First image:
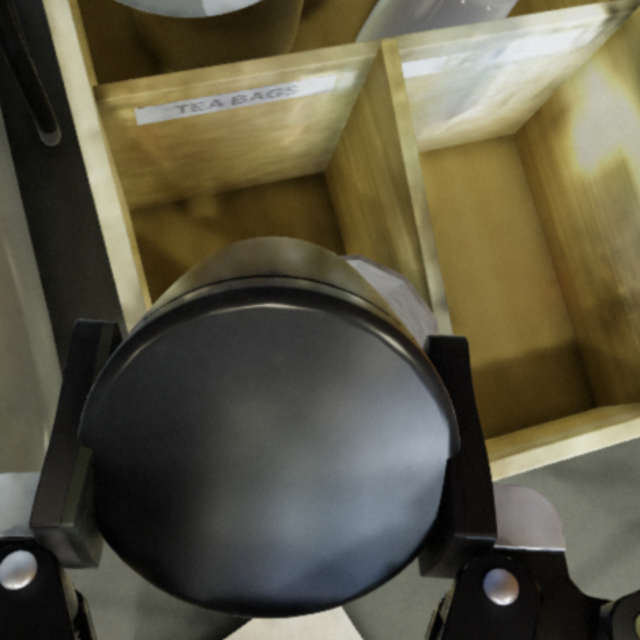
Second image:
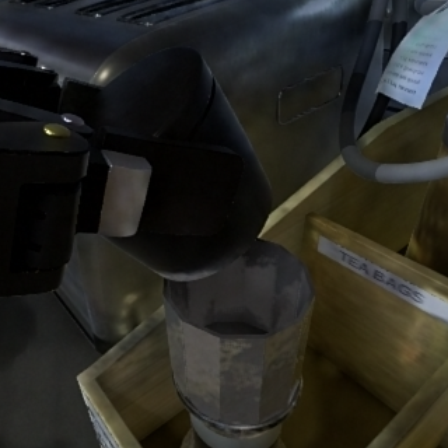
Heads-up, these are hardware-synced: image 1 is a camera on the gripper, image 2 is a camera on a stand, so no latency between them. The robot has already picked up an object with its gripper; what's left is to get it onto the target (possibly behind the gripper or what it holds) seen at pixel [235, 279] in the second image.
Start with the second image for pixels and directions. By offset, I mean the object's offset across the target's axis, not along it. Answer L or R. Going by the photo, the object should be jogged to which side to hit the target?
R
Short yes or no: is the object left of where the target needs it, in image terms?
Yes
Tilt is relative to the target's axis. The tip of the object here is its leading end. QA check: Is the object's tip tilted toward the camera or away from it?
The tip is tilted 10° away from the camera.
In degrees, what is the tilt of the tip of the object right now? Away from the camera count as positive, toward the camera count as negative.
+10°
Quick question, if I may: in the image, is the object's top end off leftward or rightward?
It is off 29° leftward.
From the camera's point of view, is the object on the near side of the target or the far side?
The far side.
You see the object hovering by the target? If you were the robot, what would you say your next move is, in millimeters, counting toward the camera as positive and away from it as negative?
+16.3 mm
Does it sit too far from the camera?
Yes.
